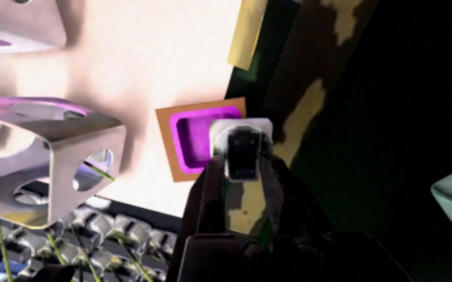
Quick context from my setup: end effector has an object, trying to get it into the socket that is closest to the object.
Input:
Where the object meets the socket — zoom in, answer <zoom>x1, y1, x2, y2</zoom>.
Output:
<zoom>130, 40, 320, 230</zoom>
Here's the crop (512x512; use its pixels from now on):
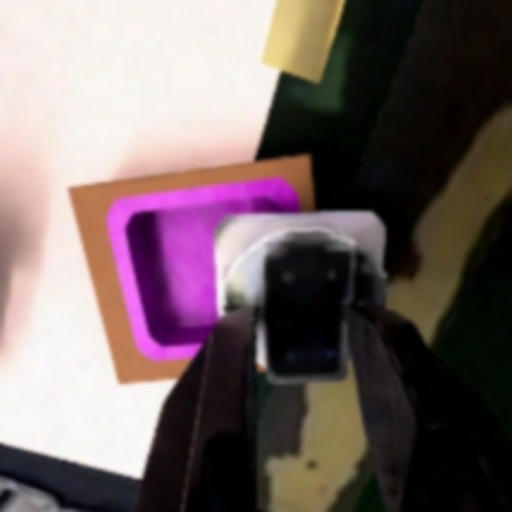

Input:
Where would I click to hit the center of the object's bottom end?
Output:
[298, 286]

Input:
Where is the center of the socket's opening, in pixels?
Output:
[211, 276]

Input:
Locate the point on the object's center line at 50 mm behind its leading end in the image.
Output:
[322, 369]

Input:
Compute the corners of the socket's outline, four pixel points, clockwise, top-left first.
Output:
[120, 213], [281, 193], [297, 334], [151, 348]

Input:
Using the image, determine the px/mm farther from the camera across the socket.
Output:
2.8

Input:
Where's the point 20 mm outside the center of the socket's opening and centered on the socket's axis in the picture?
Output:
[200, 296]

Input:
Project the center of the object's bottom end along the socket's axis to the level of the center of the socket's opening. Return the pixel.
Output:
[297, 280]

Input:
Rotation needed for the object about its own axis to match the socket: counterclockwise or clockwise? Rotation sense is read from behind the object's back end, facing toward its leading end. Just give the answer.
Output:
Counterclockwise

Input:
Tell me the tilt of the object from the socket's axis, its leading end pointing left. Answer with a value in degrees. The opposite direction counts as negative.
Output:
3

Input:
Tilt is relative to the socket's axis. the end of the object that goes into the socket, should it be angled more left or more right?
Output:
right

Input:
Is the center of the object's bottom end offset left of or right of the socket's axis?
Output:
Right

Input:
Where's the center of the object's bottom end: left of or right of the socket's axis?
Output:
Right
